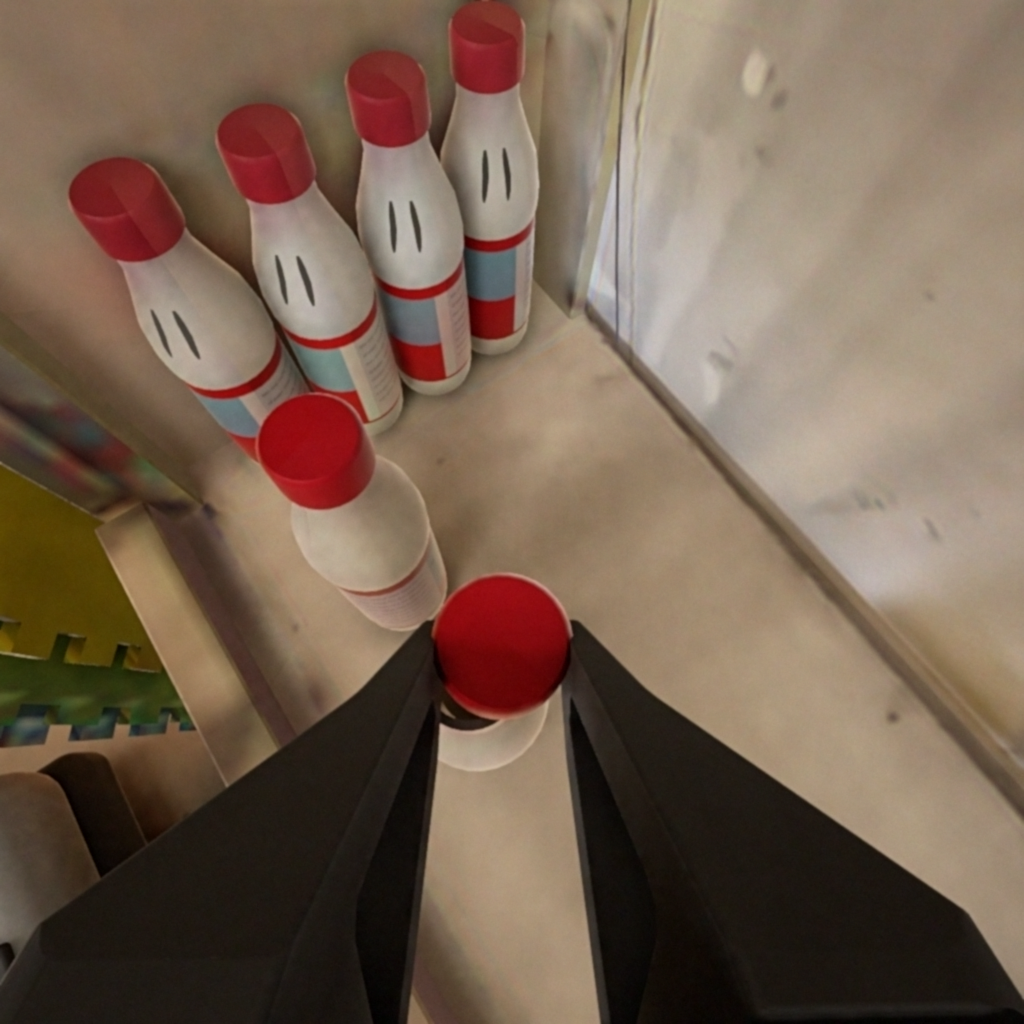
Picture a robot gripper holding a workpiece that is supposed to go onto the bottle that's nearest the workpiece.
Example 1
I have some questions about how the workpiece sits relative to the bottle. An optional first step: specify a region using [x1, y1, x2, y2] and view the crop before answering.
[370, 520, 680, 830]
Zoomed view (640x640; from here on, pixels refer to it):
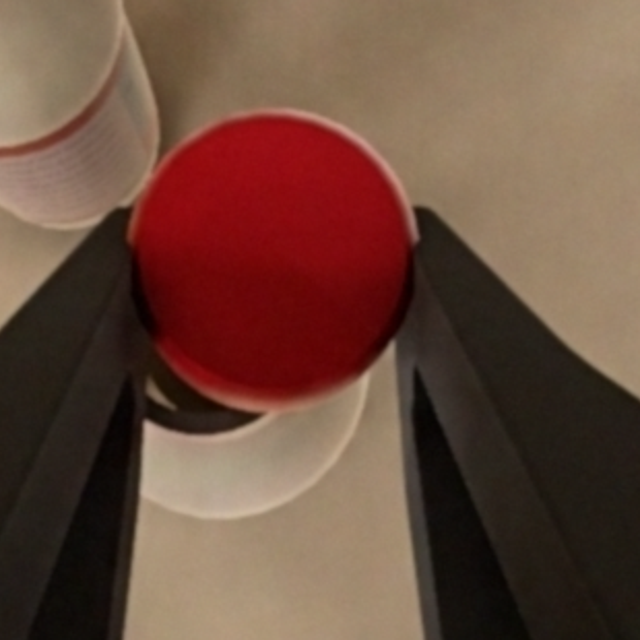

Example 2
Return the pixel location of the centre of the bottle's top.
(204, 319)

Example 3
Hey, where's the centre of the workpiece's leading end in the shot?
(272, 270)

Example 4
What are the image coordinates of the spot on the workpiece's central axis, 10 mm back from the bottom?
(272, 255)

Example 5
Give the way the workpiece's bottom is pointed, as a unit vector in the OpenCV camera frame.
[-0.02, 0.35, 0.94]

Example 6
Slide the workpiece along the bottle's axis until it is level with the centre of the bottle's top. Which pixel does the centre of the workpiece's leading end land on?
(271, 277)

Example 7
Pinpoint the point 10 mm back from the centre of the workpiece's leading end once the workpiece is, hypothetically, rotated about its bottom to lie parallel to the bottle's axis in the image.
(272, 254)

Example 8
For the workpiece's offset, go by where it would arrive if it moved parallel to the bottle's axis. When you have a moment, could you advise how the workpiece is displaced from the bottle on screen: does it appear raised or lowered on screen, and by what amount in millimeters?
Raised, 3.9 mm

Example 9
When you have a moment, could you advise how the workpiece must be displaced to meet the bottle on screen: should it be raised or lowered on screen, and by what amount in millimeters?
Lowered, 3.9 mm

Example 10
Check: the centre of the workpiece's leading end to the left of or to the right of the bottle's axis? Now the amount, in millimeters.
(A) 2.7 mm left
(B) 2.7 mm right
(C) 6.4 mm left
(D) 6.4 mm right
D

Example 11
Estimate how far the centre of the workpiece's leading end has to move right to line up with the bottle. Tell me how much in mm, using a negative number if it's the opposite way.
-6.4
